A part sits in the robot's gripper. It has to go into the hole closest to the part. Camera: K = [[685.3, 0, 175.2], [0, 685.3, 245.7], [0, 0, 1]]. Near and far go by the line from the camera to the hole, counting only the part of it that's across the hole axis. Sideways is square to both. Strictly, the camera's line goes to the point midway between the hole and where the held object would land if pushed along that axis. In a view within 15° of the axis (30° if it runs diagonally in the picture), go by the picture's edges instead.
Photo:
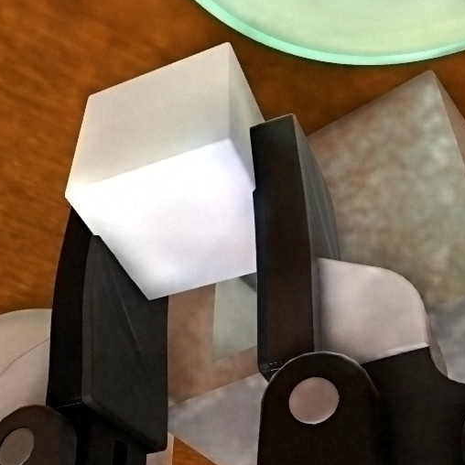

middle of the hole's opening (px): (271, 280)
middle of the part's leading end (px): (215, 228)
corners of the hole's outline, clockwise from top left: (217, 256), (329, 200), (342, 310), (211, 363)
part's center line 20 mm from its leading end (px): (163, 137)
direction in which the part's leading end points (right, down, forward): [0.42, 0.65, 0.64]
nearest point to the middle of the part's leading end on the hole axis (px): (216, 227)
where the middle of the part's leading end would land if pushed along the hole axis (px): (270, 281)
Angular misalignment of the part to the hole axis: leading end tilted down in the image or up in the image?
down
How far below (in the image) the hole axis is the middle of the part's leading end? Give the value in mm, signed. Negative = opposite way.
0.3
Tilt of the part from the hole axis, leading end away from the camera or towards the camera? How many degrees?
away, 9°
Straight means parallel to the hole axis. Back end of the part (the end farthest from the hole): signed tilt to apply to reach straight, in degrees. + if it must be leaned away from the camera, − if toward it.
9°
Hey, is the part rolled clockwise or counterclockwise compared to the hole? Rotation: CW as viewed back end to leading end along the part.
counterclockwise
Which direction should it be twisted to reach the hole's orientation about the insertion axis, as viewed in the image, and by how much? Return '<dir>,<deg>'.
clockwise,2
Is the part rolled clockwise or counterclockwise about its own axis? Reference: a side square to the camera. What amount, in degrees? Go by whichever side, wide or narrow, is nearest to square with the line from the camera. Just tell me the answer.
clockwise, 21°
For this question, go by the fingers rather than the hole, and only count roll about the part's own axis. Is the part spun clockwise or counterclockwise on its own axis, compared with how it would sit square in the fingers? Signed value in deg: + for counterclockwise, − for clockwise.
2
